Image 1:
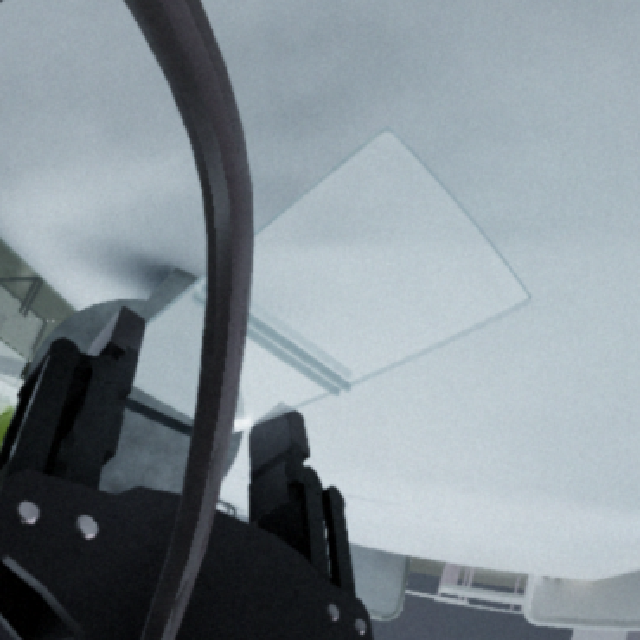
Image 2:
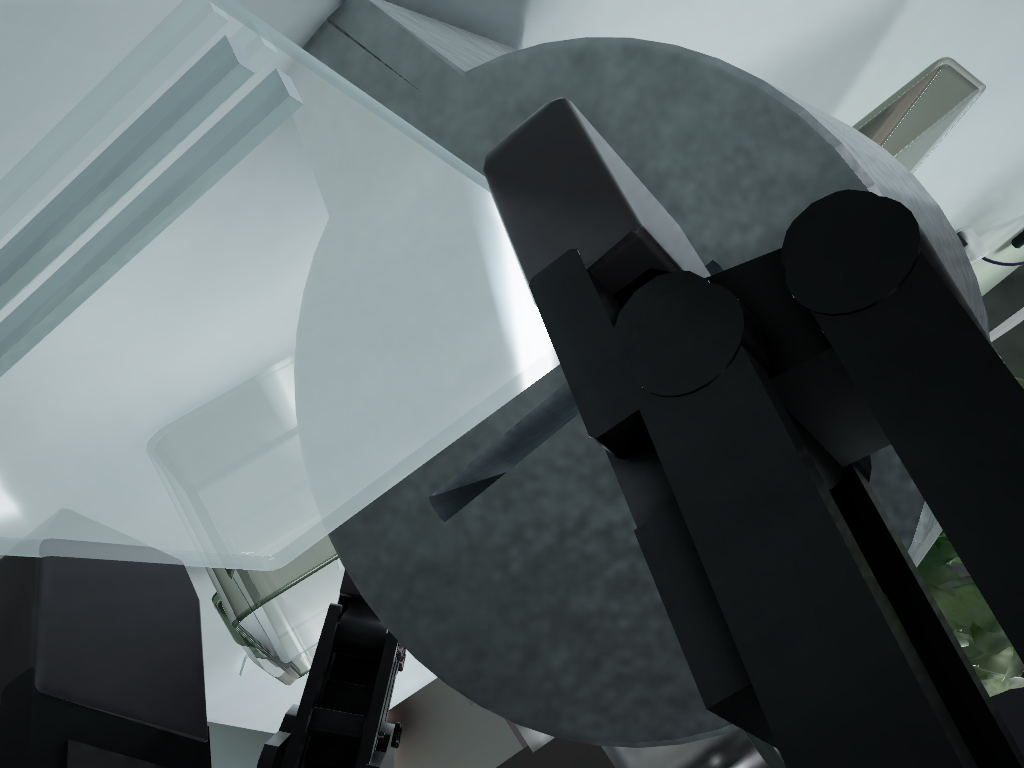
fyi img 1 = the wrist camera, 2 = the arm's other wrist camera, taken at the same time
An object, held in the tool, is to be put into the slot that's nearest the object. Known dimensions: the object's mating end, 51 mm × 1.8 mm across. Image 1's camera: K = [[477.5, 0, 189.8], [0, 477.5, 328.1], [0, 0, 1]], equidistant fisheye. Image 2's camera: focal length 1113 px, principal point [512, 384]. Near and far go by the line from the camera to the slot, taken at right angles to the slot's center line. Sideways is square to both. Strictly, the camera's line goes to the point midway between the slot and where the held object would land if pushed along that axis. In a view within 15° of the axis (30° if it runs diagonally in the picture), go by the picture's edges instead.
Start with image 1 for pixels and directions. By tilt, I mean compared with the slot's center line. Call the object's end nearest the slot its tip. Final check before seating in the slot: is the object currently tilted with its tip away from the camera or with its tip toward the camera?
It is tilted with its tip 16° toward the camera.
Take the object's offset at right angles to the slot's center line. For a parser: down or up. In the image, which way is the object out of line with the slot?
down
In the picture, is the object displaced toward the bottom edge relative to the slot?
Yes
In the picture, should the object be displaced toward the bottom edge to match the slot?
No
